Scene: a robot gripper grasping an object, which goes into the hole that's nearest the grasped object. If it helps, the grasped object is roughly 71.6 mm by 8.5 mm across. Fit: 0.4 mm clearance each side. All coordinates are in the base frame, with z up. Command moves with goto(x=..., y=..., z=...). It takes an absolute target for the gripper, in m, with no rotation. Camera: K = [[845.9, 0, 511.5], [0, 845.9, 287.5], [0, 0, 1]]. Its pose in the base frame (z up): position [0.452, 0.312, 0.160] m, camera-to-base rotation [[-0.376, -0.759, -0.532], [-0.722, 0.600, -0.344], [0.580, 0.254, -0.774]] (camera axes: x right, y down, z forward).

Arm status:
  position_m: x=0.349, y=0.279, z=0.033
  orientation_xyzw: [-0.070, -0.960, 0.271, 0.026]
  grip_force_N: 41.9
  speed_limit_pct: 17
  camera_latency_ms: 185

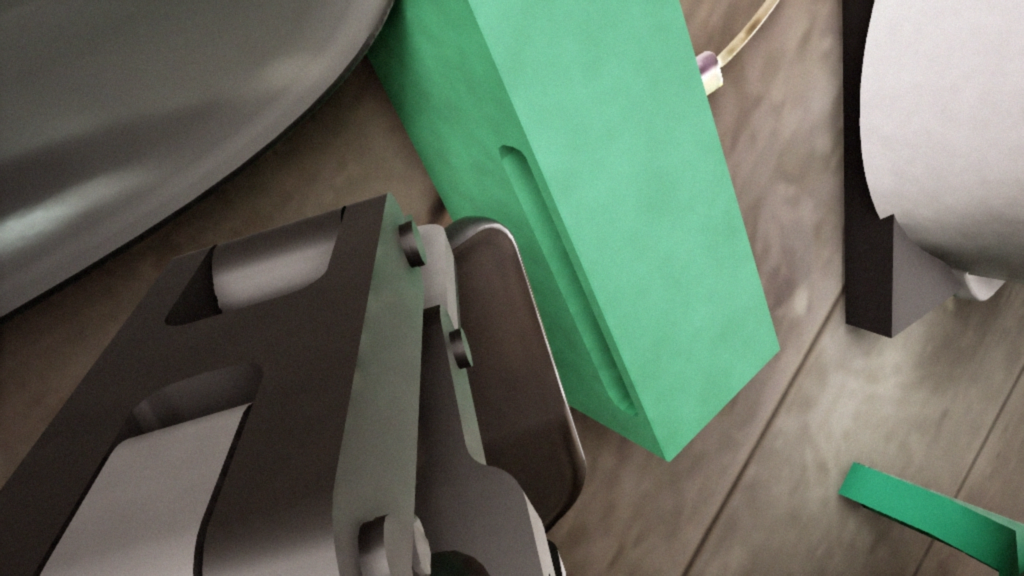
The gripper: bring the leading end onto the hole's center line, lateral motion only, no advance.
goto(x=0.356, y=0.279, z=0.033)
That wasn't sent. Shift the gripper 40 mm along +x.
goto(x=0.389, y=0.279, z=0.033)
